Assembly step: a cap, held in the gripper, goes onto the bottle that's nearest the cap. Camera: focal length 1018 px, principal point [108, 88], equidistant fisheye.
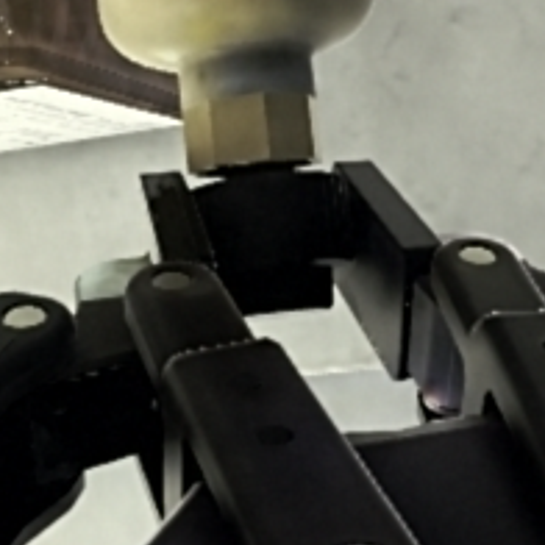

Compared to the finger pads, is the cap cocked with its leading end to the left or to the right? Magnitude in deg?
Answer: 0.2° left
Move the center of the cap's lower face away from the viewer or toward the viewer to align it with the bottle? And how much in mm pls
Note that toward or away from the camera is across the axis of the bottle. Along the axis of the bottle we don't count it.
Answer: Hard to tell from this view: somewhere between 12 mm toward and 4 mm away. A closer look or another angle would help.
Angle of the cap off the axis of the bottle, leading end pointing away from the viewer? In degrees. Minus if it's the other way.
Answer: 4.8
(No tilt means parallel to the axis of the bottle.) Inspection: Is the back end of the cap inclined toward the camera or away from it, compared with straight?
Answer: The back end is inclined 4.8° toward the camera.
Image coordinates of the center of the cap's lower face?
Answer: [262, 189]
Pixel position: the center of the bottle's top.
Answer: [255, 168]
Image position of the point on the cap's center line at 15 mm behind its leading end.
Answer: [272, 281]
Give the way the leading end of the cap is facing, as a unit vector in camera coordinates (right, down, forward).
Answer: [-0.08, -0.95, 0.29]
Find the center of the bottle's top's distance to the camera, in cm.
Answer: 16.4 cm
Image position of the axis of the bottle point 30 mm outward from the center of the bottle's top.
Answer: [273, 355]
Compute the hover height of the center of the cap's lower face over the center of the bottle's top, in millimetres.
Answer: 3
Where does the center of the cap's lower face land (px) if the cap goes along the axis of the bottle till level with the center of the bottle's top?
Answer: [259, 168]
